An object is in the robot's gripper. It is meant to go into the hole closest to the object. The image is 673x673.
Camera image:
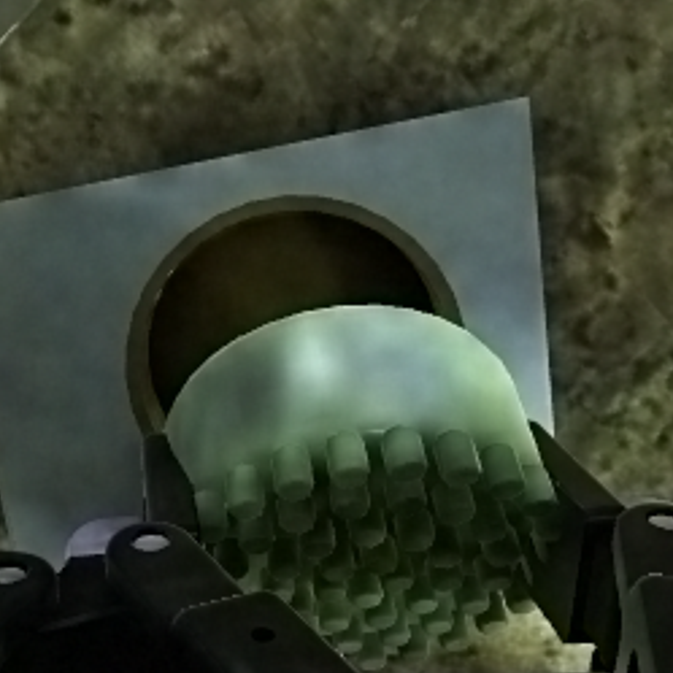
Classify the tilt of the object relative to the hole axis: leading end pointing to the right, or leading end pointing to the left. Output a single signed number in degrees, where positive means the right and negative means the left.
-8
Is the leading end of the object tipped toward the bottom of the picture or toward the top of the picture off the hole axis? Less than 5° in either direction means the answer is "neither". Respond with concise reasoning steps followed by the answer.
Leading end at [330, 419]
30 mm back along its center line: [358, 562]
If it were straight, that would be at [342, 471]
The difference has a component of 102.3 px toward the bottom of the picture
At about 6.04 px/mm, that's 102.3 / 6.04 = 16.9 mm
Its rear end leans asin(16.9 / 30) = 34° that way, so its leading end points toward the top of the picture
Answer: up
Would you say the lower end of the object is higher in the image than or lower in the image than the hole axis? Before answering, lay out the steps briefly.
Leading end at [330, 419], hole at [291, 368]
Gap along the axis ≈ 22.8 mm
Pushed straight in, it lands at [324, 389]
Its miss has a component of 20.1 px toward the bottom of the picture
Scale that way ≈ 4.84 px/mm
Offset = 20.1 / 4.84 = 4.2 mm
Answer: lower
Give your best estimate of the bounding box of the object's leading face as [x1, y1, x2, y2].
[169, 298, 499, 511]
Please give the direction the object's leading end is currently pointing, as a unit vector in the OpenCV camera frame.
[-0.01, -0.78, 0.63]
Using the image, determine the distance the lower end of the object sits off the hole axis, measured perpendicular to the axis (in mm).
7.9 mm
